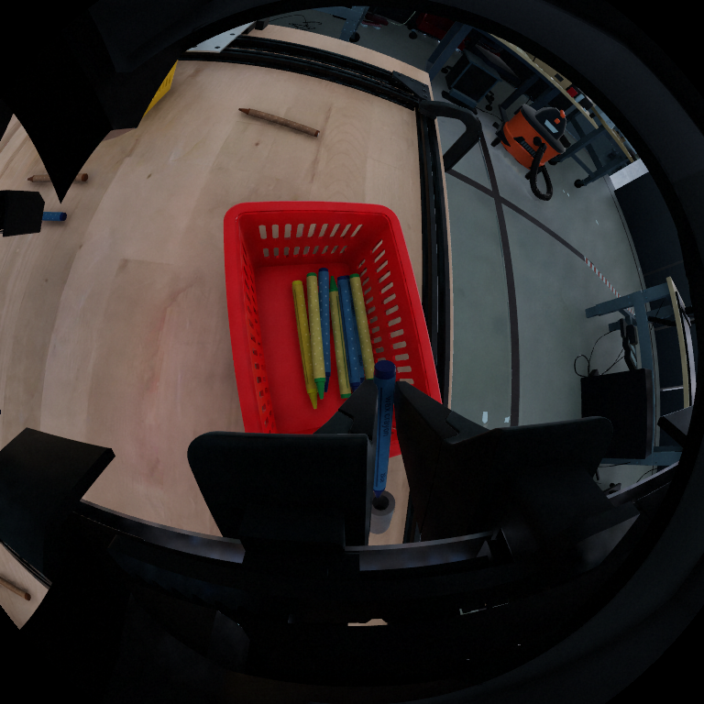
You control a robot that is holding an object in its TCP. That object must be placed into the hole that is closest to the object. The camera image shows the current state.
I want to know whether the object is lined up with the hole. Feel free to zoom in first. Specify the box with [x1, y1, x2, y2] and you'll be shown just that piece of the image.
[330, 440, 430, 540]
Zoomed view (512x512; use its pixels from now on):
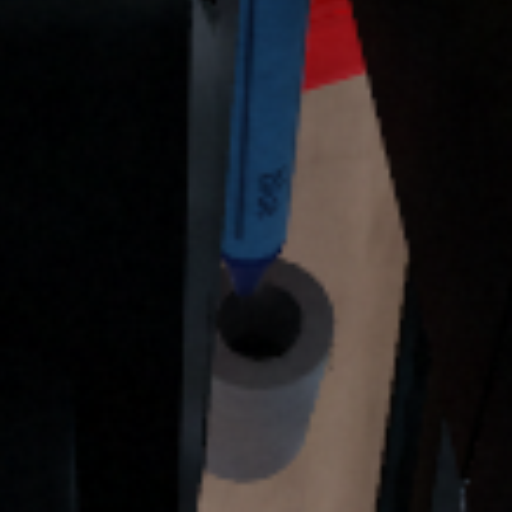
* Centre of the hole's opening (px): (260, 321)
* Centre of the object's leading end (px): (244, 290)
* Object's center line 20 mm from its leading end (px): (251, 197)
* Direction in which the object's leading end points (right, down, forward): [0.03, 0.83, 0.55]
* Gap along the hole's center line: 2 mm
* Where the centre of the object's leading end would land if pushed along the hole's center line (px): (244, 296)
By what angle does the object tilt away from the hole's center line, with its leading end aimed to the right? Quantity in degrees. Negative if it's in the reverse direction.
+1
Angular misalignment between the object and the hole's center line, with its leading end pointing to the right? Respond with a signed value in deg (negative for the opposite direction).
+1
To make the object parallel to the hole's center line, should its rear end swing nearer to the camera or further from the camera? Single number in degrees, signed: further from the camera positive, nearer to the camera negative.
-6
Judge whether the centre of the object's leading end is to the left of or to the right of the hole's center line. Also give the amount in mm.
2 mm left
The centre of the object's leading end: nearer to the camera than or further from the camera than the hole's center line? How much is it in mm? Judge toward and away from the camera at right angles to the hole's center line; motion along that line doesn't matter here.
3 mm further
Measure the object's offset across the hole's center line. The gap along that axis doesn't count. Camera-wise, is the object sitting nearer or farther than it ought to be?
farther
